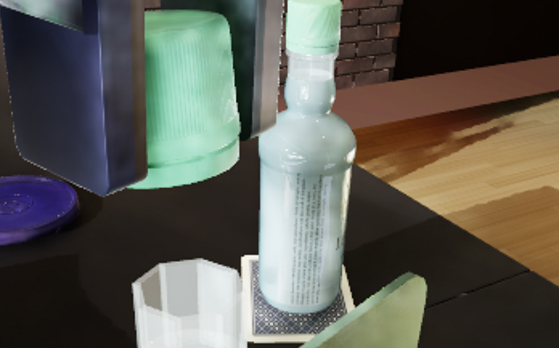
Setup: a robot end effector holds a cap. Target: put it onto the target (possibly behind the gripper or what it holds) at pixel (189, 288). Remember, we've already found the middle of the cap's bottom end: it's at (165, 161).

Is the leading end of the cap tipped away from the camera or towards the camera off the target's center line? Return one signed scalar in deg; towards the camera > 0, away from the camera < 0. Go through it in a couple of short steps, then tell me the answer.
If it were straight, the cap would be seen about 67° from end-on
It's seen about 71° from end-on
Its rear end leans 71 - 67 = 4° away from the camera, so its leading end points towards the camera
Final answer: 4
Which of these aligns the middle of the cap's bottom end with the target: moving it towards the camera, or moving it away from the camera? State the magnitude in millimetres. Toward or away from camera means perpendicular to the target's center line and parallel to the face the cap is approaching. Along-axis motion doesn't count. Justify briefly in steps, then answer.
Leading end at (165, 161), target at (189, 288)
Gap along the axis ≈ 22.5 mm
Pushed straight on, it lands at (171, 275)
Its miss has a component of 14.0 px away from the camera
Scale that way ≈ 3.01 px/mm
Offset = 14.0 / 3.01 = 4.7 mm
Final answer: towards, 4.7 mm
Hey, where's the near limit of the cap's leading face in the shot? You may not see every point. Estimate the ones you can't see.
(164, 188)
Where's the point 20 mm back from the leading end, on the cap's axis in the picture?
(148, 38)
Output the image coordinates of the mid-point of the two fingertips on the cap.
(155, 145)
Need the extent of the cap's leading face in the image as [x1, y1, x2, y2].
[89, 138, 238, 189]
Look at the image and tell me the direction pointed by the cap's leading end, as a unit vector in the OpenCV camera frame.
[0.06, 0.89, 0.44]
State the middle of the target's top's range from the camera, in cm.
12.9 cm
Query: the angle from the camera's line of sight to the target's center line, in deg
57°
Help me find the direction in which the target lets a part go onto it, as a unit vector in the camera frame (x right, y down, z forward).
[-0.03, 0.86, 0.50]
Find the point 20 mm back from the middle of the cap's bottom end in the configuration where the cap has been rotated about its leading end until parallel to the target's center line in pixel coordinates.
(158, 40)
